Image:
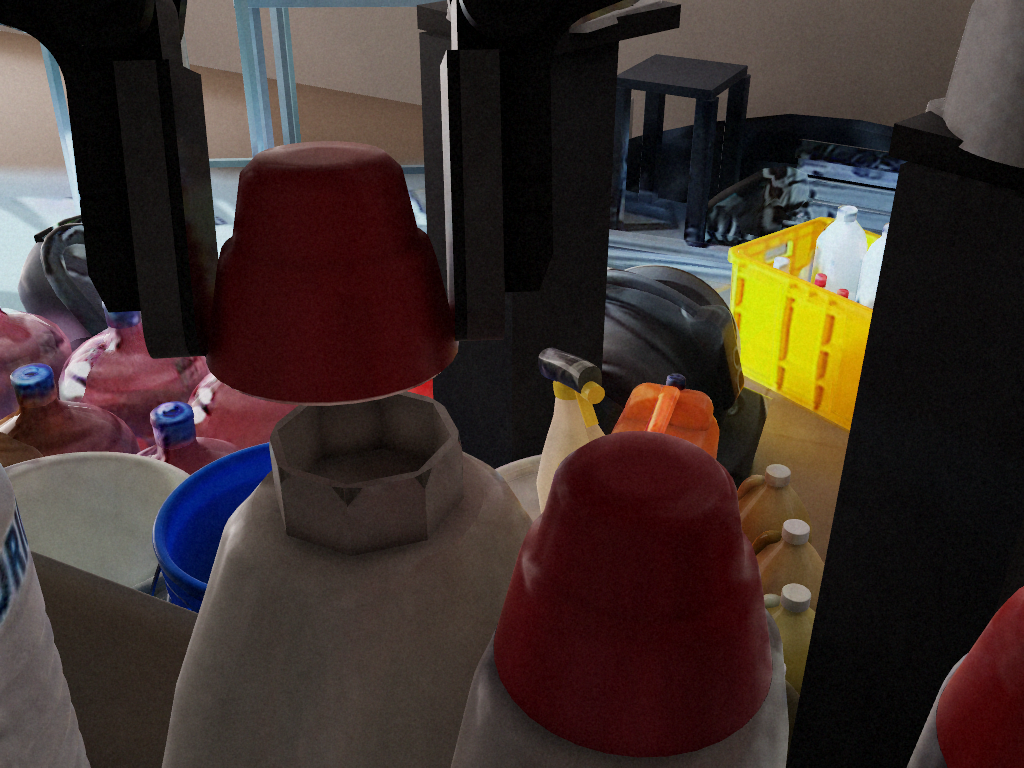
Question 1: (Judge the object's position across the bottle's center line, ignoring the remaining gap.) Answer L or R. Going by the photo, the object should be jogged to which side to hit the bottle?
R

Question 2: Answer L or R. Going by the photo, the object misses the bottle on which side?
L

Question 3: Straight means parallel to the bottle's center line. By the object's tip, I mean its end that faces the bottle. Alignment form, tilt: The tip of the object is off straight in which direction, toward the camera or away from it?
The tip is off straight by 5° toward the camera.

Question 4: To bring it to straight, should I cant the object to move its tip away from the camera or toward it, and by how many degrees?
Tip away from the camera, 5°

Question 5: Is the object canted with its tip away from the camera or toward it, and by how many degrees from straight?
Tip toward the camera, 5°
